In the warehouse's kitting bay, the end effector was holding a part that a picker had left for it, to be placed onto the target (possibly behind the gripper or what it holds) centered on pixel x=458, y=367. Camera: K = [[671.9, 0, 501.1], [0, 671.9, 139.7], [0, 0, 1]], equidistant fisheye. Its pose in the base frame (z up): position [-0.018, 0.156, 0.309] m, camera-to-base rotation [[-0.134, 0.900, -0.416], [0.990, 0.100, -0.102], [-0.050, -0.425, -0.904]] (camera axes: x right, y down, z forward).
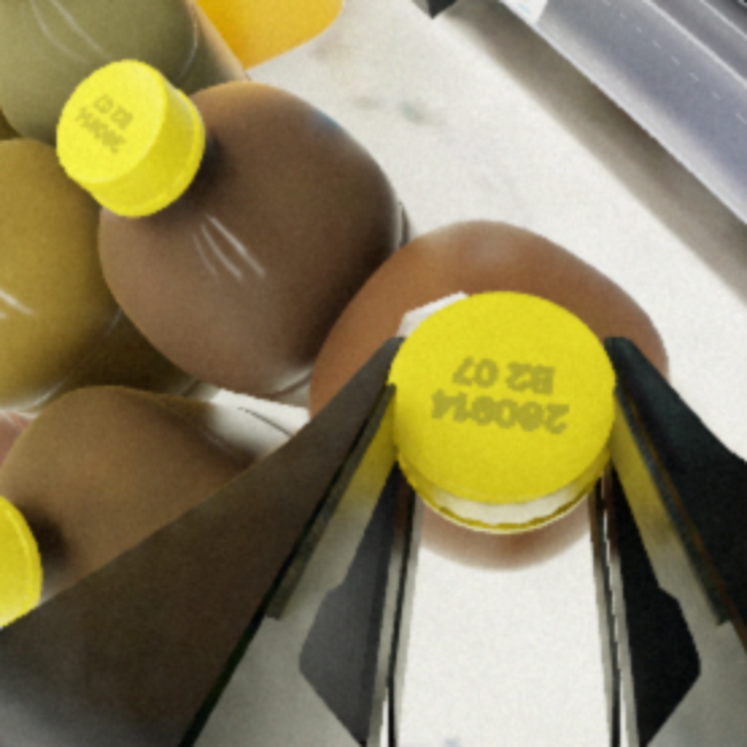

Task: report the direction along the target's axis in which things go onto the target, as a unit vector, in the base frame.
[0.00, 0.00, -1.00]
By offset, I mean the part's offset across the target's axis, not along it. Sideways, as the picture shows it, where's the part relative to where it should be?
Too far right
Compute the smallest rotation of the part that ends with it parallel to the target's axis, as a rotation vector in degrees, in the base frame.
[0, 16, 0]
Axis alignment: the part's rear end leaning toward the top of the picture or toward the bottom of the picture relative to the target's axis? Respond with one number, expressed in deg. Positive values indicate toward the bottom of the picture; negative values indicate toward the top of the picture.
-16
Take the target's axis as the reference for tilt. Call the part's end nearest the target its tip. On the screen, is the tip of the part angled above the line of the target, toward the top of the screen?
No
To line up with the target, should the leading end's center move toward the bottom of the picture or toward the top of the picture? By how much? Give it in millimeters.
10.1 mm up
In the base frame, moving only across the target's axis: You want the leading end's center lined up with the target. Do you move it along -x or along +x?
-x
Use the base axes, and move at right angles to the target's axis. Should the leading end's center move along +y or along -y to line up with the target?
-y
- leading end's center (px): (502, 428)
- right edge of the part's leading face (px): (610, 427)
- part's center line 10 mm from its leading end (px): (502, 407)
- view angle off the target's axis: 9°
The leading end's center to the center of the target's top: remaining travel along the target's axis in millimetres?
Hard to tell when looking along the axis: about 0 to 12 mm. A side view would settle it.
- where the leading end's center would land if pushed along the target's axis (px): (505, 429)
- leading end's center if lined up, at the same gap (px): (451, 362)
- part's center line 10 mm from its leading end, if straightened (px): (499, 428)
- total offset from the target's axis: 12.7 mm
